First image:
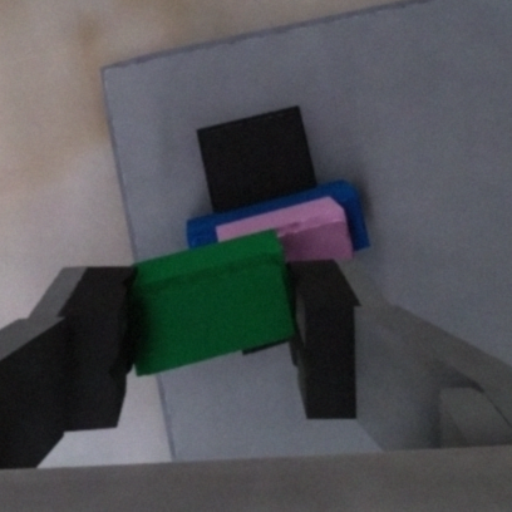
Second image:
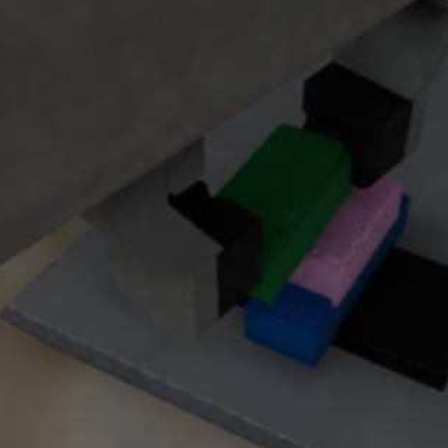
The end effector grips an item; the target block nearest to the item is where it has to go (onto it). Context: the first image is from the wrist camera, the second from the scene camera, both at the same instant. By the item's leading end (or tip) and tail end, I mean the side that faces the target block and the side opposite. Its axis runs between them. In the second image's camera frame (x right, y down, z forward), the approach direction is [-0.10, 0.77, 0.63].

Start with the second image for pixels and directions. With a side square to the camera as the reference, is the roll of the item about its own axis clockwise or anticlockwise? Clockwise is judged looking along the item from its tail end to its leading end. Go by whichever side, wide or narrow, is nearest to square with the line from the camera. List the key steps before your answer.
Across its leading end, its midline runs from x=238, y=212 to x=315, y=241
Square to the camera, that would run from x=231, y=227 to x=320, y=226
So it's rolled about 30° clockwise
=> Clockwise
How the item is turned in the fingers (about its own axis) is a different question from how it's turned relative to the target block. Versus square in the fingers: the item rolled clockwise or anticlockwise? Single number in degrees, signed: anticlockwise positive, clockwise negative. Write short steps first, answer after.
Across its leading end, its midline runs from x=238, y=212 to x=315, y=241
Square in the fingers, that would run from x=243, y=207 to x=310, y=247
So it's rolled about 12° anticlockwise
=> 12
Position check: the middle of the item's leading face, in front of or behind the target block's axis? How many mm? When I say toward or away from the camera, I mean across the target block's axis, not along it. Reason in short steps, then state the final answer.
The second image: leading end at x=276, y=226, target block at x=340, y=204
The first image: leading end at x=211, y=283, target block at x=292, y=263
Let g be the gap along the axis, d the offset away from the second image's camera, and s the offset to the right in the second image
s ≈ -11.9 mm
In the second image it looks -5.3 mm out along the axis: 0.77 g + 0.64 d + 0.03 s = -5.3
In the first image it looks -17.3 mm across the axis (right is positive): 0.99 d + 0.16 s = -17.3
Solving: g = 6.5 mm, d = -15.6 mm
=> In front, 15.6 mm
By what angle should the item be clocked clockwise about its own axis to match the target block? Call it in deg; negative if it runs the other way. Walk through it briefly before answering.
Across its leading end, its midline runs from x=238, y=212 to x=315, y=241
Matched to the target block, that would run from x=238, y=212 to x=315, y=242
So it's rolled about 1° anticlockwise
=> 1
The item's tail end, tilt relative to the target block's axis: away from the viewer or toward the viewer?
Toward
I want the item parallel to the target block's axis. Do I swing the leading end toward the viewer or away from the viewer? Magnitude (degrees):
Toward, 3°
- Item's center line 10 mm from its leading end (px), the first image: x=211, y=313
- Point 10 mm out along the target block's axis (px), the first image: x=304, y=287
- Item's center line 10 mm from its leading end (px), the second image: x=275, y=185
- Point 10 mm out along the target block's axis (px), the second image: x=344, y=164
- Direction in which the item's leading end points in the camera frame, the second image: [-0.07, 0.74, 0.67]
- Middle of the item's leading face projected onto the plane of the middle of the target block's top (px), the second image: x=275, y=253
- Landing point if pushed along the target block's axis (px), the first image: x=209, y=267
